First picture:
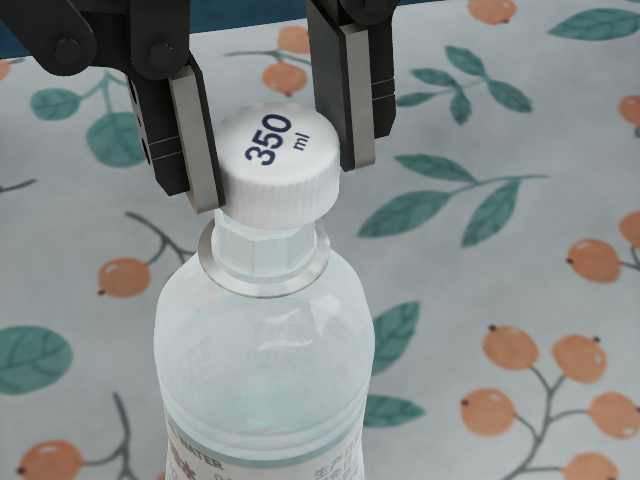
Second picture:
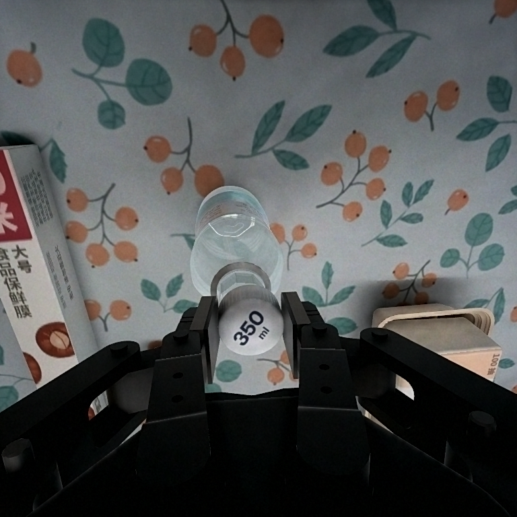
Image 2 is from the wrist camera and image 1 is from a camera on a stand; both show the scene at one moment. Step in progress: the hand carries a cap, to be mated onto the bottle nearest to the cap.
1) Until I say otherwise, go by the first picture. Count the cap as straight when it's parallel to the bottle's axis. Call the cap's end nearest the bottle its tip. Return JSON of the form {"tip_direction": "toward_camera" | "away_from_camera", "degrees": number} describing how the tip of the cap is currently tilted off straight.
{"tip_direction": "toward_camera", "degrees": 2}

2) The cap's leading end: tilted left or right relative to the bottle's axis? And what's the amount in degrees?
right, 1 degree

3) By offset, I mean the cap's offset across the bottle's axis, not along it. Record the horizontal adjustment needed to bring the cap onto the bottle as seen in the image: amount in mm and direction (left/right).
2.8 mm left

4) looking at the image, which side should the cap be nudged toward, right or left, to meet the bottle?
left
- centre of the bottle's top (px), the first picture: (263, 205)
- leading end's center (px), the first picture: (275, 187)
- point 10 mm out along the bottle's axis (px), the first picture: (263, 174)
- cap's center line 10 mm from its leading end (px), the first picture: (275, 154)
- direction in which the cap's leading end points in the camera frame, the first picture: [-0.01, 0.72, 0.69]
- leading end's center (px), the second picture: (249, 312)
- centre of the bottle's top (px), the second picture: (242, 303)
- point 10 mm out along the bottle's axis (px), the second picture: (244, 314)
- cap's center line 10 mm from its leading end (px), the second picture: (250, 323)
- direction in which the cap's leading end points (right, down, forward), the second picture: [-0.11, -0.35, 0.93]
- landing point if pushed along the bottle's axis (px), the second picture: (247, 305)
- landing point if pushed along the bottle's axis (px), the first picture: (275, 206)

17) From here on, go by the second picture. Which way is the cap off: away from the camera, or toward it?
away

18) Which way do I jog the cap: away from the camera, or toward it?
toward
